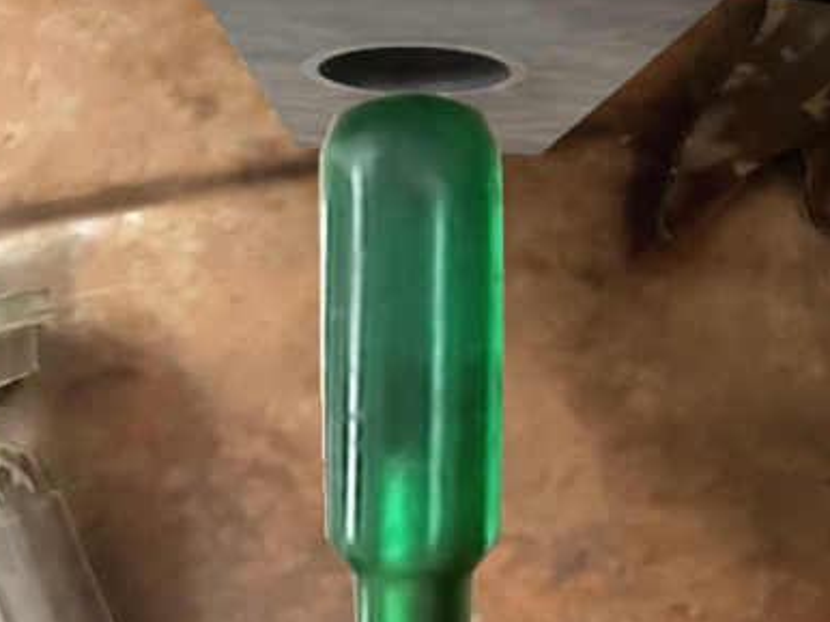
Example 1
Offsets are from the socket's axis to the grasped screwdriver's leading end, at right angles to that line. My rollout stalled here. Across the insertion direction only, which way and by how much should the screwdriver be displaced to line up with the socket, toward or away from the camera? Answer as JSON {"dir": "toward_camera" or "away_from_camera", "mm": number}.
{"dir": "away_from_camera", "mm": 3}

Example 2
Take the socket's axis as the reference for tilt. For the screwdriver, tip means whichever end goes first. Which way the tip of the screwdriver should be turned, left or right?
It should be turned to the right.

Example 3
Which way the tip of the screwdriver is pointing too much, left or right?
It points too much to the left.

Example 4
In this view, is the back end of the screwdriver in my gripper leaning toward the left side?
No
